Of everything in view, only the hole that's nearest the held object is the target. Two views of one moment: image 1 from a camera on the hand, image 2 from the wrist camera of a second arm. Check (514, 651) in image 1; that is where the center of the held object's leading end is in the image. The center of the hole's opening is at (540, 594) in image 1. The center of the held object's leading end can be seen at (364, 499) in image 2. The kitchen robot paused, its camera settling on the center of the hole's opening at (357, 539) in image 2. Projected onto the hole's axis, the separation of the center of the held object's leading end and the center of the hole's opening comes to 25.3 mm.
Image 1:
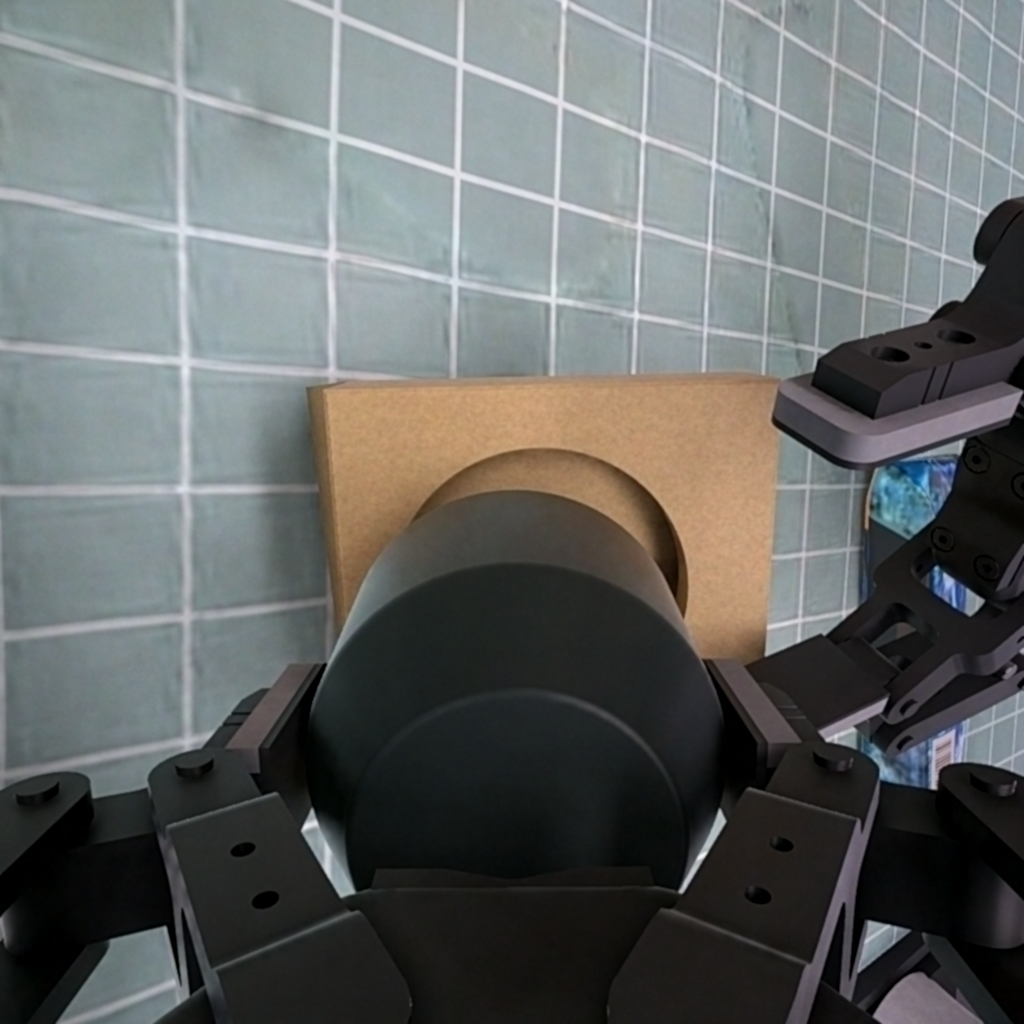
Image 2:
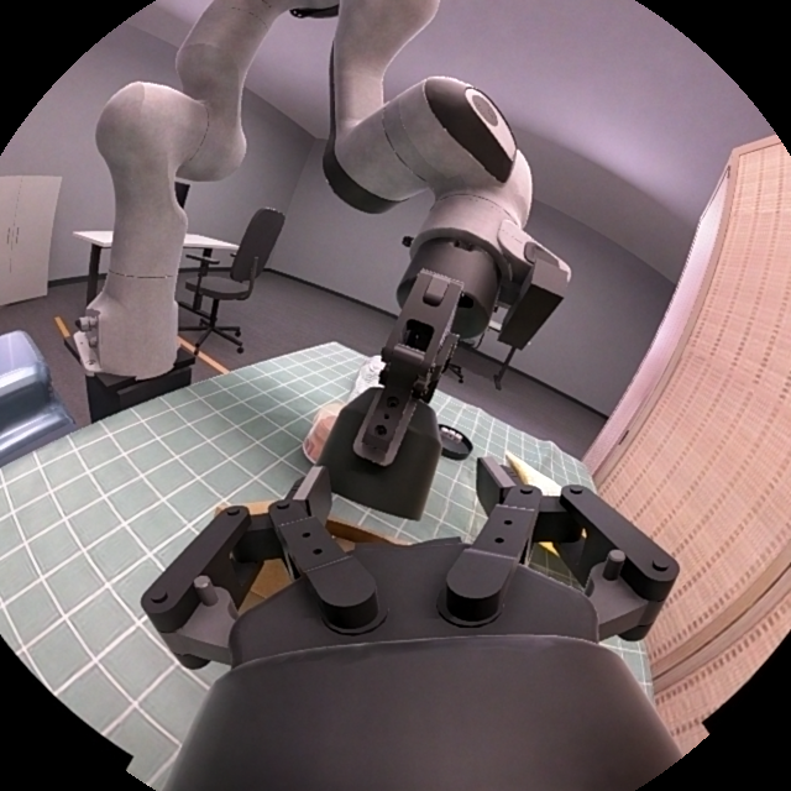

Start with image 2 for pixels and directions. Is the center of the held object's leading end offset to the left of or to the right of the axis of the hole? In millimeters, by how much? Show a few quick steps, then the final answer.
Leading end at (364, 499), hole at (357, 539)
Gap along the axis ≈ 25.3 mm
Pushed straight in, it lands at (351, 535)
Its miss has a component of 6.6 px to the left
Scale that way ≈ 1.58 px/mm
Offset = 6.6 / 1.58 = 4.2 mm
Answer: Left, 4.2 mm
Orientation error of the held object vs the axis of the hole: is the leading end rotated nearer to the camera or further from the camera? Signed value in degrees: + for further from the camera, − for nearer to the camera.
0
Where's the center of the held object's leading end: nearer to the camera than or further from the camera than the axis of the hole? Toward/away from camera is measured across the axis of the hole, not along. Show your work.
Image 2: leading end at (364, 499), hole at (357, 539)
Image 1: leading end at (514, 651), hole at (540, 594)
Let g be the gap along the axis, d the offset away from image 2's camera, and s the offset to the right in image 2
s ≈ -4.2 mm
In image 2 it looks 26.3 mm out along the axis: 0.98 g + 0.21 d = 26.3
In image 1 it looks -7.5 mm across the axis (right is positive): -1.0 d + 0.02 s = -7.5
Solving: g = 25.2 mm, d = 7.4 mm
Answer: Further
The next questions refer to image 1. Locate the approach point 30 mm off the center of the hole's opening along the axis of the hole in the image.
(545, 640)
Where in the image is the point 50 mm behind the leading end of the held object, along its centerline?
(516, 773)
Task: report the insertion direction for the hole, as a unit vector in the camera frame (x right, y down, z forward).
[0.00, -0.24, 0.97]
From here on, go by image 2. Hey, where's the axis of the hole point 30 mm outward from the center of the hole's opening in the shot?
(373, 495)
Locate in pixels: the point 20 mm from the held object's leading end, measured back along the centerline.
(375, 470)
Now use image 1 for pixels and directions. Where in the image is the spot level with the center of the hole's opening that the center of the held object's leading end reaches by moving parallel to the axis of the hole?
(514, 611)
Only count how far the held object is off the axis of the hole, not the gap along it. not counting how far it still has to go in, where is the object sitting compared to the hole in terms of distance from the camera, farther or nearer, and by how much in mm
farther, 4.4 mm
